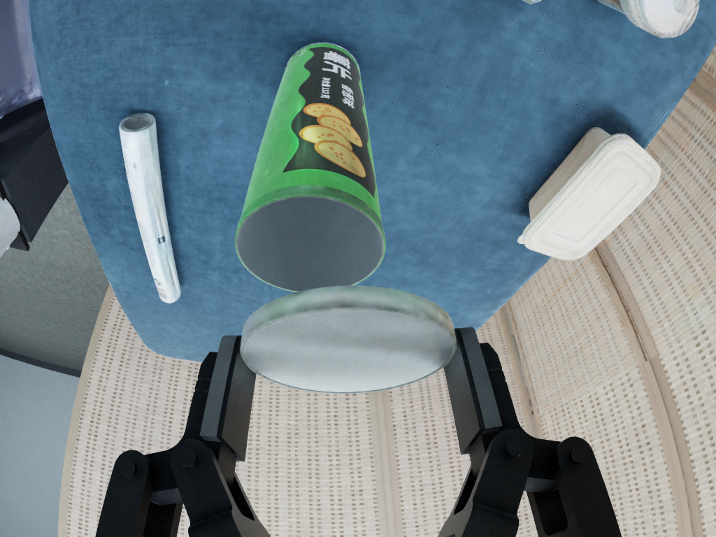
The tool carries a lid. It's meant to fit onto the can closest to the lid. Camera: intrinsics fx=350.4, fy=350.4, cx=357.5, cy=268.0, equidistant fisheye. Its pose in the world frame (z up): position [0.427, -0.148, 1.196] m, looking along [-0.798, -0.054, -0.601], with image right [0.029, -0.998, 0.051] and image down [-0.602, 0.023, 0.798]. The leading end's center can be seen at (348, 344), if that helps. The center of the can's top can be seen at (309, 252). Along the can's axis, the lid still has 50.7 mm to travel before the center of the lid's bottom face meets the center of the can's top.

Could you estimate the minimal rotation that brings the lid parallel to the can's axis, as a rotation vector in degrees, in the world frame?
[1, 0, 0]
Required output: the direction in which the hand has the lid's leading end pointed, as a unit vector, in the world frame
[0.00, -0.01, -1.00]
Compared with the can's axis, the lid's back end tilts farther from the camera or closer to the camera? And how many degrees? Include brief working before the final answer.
If it were straight, the lid would be seen about 65° from end-on
It's seen about 65° from end-on
Its back end leans 65 - 65 = 0°
So: 0 deg
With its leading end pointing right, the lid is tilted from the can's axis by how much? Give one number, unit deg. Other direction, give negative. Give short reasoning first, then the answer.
Leading end at (348, 344)
10 mm back along its center line: (349, 372)
If it were straight, that would be at (349, 372)
The difference has a component of 0.4 px left
At about 3.14 px/mm, that's 0.4 / 3.14 = 0.1 mm
Its back end leans asin(0.1 / 10) = 1° that way, so its leading end points right
So: 1
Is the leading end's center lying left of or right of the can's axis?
Right
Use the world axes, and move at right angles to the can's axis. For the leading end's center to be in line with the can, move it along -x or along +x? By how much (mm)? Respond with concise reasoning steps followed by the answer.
Move right ≈ -14.6 mm, along [-0.05, -1.00, 0.00]
Move farther from the camera ≈ 13.8 mm, along [-1.00, 0.05, 0.00]
x: -14.6 × -0.05 + 13.8 × -1.0 = -13.1 mm
So: 13.1 mm -x
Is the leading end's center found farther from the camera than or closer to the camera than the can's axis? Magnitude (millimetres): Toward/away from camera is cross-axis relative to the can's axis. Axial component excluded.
13.8 mm closer
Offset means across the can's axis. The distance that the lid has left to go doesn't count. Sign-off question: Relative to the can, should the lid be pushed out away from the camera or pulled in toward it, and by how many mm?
Out away from the camera, 13.8 mm
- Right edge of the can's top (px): (385, 252)
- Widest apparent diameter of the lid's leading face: 210 px
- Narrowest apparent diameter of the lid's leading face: 93 px
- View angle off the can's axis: 50 deg
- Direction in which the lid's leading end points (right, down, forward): [-0.04, -0.80, 0.60]
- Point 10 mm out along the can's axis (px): (309, 270)
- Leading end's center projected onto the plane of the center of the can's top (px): (344, 231)
